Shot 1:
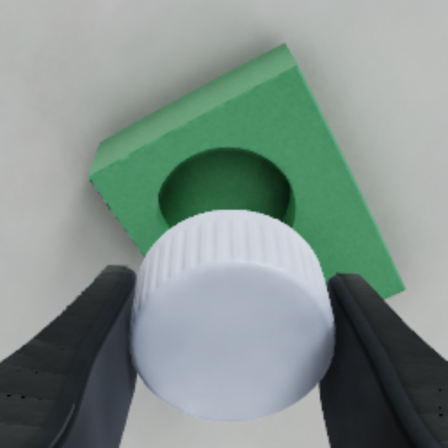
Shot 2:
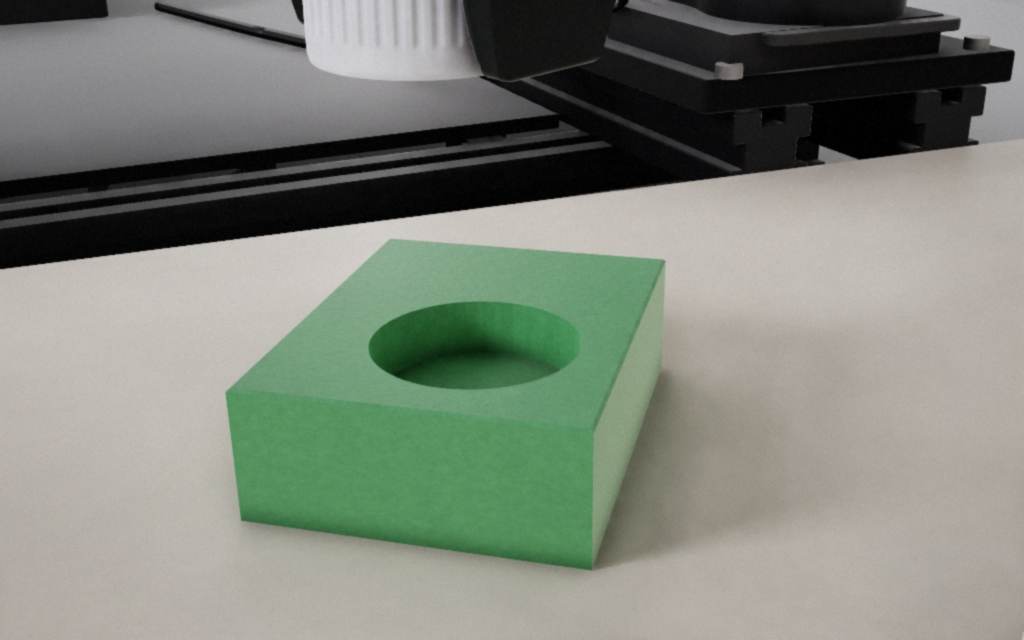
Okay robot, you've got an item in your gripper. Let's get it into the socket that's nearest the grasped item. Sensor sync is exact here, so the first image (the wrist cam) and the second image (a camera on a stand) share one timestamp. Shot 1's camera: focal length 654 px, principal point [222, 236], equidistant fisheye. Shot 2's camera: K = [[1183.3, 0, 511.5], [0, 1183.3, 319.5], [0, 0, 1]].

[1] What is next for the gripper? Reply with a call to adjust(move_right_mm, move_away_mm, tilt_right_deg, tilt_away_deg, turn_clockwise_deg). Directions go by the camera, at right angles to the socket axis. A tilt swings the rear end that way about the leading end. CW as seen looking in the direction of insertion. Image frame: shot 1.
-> adjust(0.7, 10.4, 1, 1, 0)

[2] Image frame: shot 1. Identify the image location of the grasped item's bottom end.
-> [230, 291]

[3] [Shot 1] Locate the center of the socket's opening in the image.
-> [226, 212]

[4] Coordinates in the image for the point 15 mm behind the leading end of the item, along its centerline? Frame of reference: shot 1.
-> [232, 339]

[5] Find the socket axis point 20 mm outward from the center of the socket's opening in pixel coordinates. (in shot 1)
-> [229, 251]

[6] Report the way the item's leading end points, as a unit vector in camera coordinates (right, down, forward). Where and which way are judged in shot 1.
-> [-0.02, -0.48, 0.88]

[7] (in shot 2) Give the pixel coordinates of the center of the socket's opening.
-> [475, 341]

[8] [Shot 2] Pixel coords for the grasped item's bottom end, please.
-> [425, 53]

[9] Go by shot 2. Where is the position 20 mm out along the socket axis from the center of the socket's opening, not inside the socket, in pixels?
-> [472, 235]

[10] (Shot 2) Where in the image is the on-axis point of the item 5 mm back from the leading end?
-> [424, 20]

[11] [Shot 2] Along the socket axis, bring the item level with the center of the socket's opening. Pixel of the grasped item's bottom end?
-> [438, 362]

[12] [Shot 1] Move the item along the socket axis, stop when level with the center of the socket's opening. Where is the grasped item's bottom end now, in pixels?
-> [220, 177]

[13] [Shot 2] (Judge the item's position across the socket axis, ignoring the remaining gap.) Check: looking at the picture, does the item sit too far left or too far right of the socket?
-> Too far left

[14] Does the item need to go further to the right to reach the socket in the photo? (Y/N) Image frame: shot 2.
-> Y

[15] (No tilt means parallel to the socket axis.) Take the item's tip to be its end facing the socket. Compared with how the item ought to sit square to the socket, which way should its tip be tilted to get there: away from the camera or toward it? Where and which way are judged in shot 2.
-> Toward it
